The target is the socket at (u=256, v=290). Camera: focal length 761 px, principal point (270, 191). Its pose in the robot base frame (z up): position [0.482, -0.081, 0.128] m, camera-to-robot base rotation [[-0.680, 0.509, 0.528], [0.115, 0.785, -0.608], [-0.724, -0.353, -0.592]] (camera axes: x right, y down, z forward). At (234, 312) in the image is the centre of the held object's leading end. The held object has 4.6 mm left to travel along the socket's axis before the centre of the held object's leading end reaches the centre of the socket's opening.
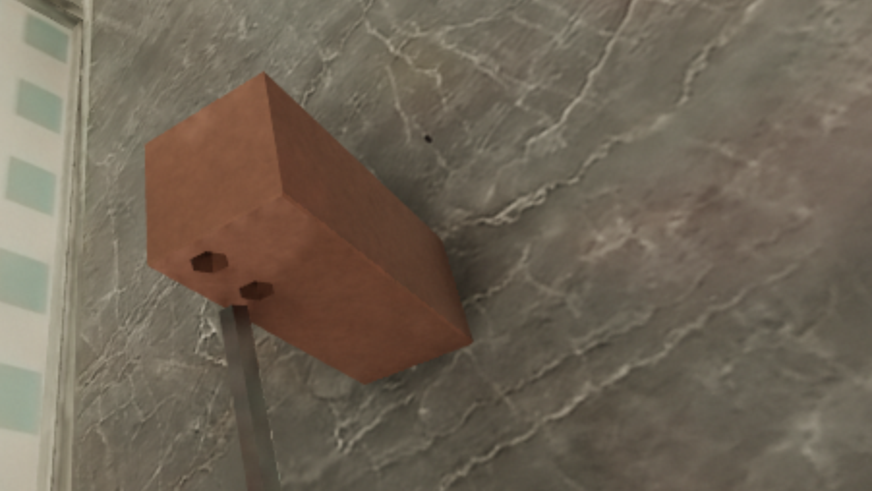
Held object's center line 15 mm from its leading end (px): (249, 401)
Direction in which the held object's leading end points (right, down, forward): [-0.18, -0.77, 0.62]
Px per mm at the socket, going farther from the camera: 3.1
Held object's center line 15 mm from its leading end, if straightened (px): (243, 403)
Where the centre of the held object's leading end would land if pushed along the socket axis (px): (231, 287)
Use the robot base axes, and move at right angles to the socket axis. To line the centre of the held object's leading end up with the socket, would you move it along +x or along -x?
-x
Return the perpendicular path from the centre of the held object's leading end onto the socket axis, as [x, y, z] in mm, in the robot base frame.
[-1.4, 0.0, -4.2]
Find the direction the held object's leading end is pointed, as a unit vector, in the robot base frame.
[0.06, -1.00, 0.04]
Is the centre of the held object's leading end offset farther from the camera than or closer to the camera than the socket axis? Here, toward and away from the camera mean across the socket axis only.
Closer
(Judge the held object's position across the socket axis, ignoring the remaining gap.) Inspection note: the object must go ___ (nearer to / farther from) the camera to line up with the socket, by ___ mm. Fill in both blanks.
Farther from, 1.9 mm
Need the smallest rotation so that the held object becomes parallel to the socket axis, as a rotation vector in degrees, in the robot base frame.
[2, 0, -3]
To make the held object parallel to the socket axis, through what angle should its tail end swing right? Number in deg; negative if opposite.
-4
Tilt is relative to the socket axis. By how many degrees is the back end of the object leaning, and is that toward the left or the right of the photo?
4°, toward the right.
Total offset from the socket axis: 4.4 mm
